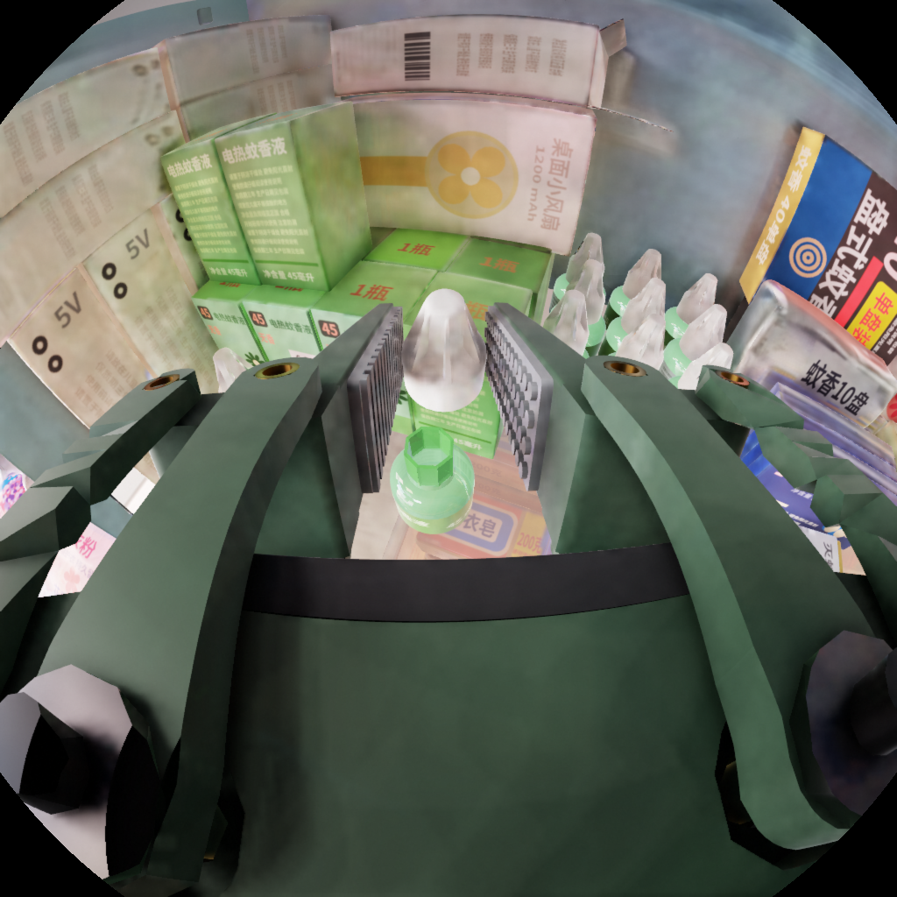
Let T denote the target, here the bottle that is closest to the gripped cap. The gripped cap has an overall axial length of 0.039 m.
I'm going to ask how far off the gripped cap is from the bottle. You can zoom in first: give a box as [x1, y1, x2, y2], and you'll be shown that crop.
[280, 170, 610, 500]
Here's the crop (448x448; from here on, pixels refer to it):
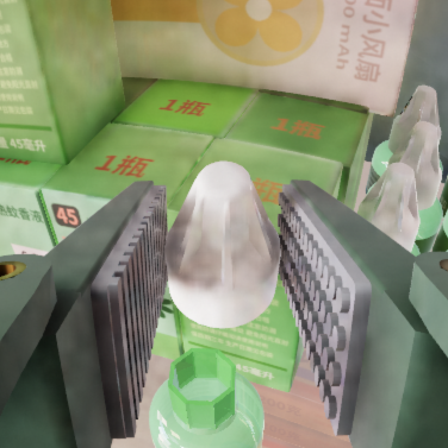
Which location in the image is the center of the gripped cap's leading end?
[222, 279]
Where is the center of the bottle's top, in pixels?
[202, 375]
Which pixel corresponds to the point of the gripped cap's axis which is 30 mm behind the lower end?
[223, 206]
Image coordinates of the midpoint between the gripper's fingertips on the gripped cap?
[222, 230]
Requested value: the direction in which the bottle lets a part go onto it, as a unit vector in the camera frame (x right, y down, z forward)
[0.01, 0.52, 0.85]
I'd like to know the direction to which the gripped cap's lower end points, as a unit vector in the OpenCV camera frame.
[-0.02, 0.32, 0.95]
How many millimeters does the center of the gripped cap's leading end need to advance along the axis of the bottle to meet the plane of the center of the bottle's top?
37 mm
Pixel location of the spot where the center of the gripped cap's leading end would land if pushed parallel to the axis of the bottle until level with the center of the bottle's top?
[224, 360]
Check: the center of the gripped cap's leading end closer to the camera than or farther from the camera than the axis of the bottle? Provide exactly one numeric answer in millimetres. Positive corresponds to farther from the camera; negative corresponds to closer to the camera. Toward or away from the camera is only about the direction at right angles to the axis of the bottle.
+5
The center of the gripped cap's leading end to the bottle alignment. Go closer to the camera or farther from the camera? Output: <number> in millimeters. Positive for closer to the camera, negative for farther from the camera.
+5
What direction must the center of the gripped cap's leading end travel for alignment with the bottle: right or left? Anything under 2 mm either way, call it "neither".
left
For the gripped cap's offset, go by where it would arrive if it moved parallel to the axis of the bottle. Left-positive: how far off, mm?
-7 mm
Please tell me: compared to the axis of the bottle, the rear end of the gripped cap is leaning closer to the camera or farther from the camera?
closer
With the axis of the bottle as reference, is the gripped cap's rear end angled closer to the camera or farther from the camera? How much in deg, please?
closer, 13 degrees
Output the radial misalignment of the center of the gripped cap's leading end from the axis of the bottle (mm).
9 mm
